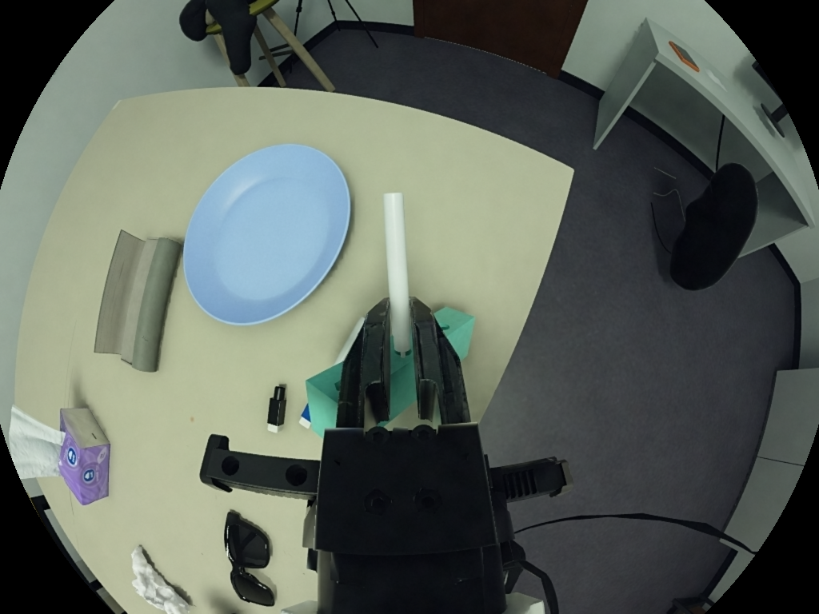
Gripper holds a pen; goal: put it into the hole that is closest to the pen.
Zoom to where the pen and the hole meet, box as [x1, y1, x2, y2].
[340, 280, 450, 390]
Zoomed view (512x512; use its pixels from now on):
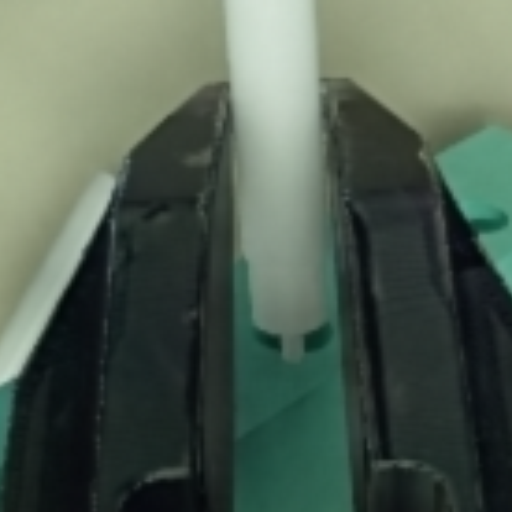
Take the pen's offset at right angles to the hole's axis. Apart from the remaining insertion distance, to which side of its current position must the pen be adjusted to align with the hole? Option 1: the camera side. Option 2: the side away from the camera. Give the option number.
2
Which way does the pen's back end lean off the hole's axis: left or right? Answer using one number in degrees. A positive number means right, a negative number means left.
-8.1
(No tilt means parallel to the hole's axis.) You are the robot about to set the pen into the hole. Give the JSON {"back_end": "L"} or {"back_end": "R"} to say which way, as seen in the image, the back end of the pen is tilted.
{"back_end": "L"}
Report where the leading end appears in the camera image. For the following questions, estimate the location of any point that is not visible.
(293,361)
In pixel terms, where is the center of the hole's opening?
(291,330)
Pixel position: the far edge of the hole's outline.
(293,308)
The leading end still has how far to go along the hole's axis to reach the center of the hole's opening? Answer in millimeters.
1.6 mm
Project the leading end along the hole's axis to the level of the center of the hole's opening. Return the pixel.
(292,374)
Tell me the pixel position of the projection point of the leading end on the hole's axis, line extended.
(292,317)
